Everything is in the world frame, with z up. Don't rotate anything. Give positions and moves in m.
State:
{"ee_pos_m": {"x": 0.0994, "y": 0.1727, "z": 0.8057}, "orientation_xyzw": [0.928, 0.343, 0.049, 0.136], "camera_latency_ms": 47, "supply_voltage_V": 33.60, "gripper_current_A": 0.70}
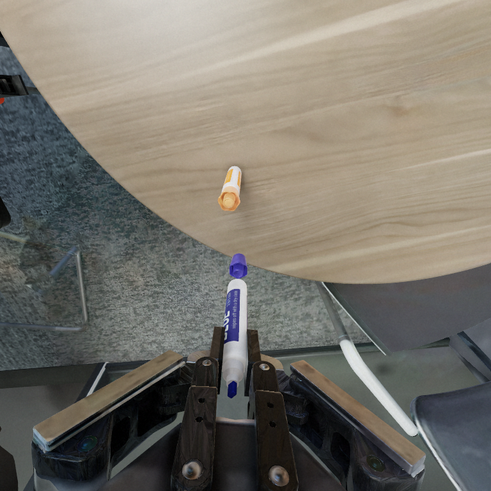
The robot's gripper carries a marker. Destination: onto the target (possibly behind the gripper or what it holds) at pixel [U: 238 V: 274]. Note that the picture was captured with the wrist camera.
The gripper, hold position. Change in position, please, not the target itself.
{"x": 0.0000, "y": 0.0000, "z": 0.0000}
